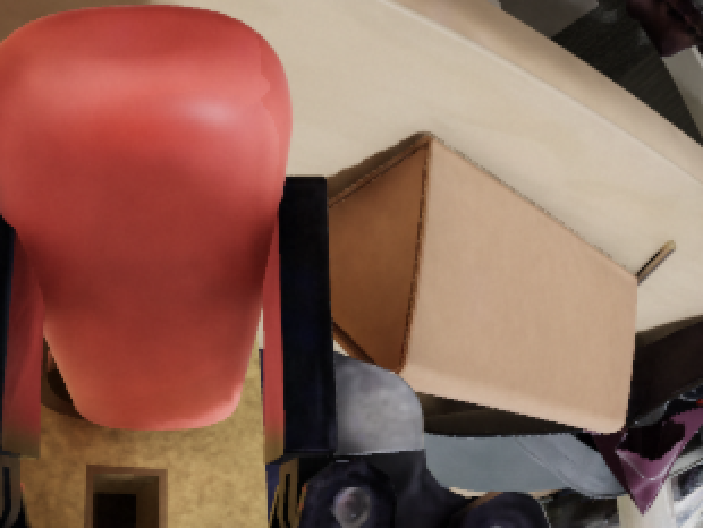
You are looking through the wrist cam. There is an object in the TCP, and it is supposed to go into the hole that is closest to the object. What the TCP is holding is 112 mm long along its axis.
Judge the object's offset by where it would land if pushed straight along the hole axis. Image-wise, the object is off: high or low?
Low
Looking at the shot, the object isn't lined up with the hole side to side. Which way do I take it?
Left
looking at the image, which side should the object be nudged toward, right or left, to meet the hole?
left
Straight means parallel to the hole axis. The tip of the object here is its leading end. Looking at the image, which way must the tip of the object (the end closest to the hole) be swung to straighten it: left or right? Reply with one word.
left
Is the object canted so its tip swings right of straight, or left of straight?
Right
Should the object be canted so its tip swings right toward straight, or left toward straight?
Left
